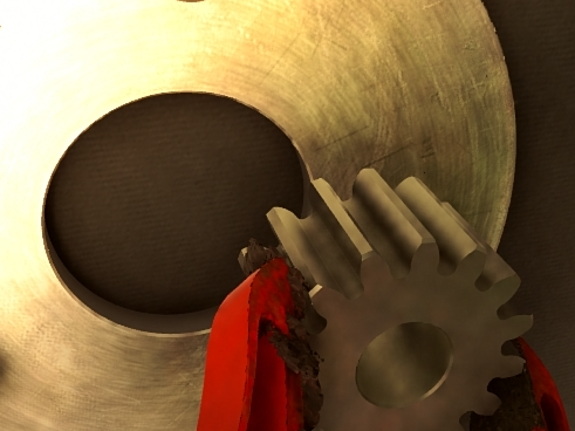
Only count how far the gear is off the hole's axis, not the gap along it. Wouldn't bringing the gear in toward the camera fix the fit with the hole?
Yes
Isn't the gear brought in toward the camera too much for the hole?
No
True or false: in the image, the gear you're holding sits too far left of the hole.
False
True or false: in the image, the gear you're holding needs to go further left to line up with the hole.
True
